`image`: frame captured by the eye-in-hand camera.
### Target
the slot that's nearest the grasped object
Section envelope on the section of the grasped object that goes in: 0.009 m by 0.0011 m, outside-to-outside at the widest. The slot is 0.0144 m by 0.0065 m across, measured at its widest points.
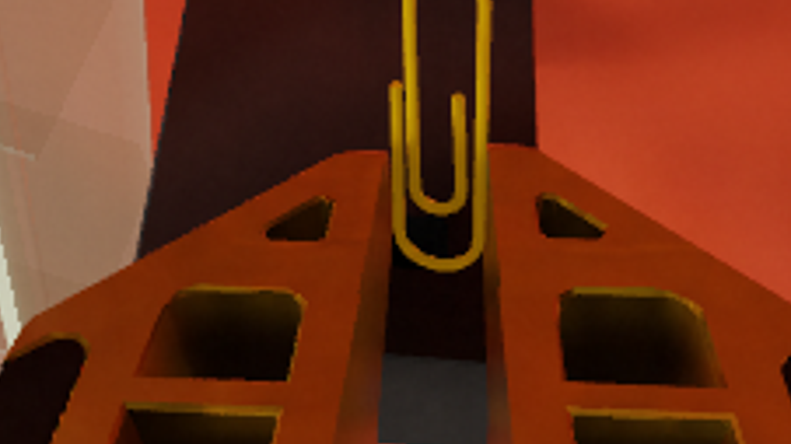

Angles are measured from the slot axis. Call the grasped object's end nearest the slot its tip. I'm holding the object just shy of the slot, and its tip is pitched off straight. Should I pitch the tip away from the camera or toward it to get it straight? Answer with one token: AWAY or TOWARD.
AWAY
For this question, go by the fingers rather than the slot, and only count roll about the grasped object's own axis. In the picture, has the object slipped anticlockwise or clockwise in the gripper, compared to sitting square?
clockwise
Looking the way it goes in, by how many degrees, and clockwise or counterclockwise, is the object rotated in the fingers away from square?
It's rotated 10° clockwise away from square.
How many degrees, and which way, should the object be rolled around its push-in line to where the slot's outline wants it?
11° counterclockwise.
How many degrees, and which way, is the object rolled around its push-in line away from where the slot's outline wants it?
11° clockwise.
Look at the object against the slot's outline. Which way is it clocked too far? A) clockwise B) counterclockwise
A
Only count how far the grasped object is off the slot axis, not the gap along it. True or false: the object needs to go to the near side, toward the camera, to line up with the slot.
False
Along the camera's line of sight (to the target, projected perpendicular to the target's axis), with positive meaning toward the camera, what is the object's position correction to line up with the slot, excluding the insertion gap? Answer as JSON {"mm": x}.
{"mm": -5.7}
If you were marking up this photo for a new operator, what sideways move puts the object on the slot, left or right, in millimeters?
Left, 6.3 mm
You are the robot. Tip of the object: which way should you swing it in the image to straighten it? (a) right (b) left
b
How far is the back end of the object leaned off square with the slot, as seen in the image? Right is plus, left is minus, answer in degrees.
-9°
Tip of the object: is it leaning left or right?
Right.
